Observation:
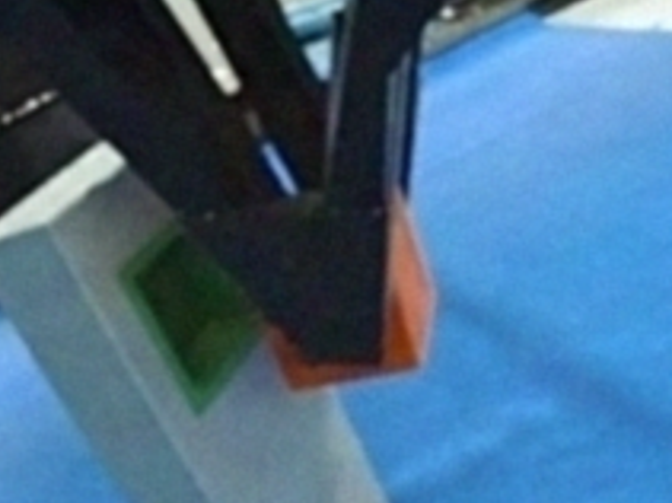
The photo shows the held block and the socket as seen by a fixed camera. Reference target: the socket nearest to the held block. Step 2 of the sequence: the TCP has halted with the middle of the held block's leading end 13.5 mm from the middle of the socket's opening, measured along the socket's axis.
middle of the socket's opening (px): [203, 299]
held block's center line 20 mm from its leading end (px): [385, 278]
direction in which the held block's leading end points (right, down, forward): [-0.91, 0.18, 0.38]
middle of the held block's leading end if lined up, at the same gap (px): [260, 289]
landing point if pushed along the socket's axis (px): [226, 308]
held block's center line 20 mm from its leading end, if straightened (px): [377, 285]

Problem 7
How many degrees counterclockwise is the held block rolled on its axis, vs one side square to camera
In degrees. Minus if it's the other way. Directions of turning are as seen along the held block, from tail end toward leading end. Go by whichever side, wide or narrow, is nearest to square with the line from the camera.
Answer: 26

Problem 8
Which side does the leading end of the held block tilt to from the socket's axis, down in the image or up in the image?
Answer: down

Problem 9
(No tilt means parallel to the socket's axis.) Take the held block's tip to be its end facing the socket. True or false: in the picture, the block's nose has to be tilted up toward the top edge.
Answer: True

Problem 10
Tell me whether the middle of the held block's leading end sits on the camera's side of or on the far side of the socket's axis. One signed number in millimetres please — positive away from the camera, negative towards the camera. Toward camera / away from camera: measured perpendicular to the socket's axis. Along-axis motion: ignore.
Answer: 6.4

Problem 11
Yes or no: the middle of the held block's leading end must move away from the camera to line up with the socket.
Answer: no

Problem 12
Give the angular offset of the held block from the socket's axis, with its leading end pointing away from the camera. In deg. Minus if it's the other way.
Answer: -13

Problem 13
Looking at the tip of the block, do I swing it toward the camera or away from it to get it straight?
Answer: Away
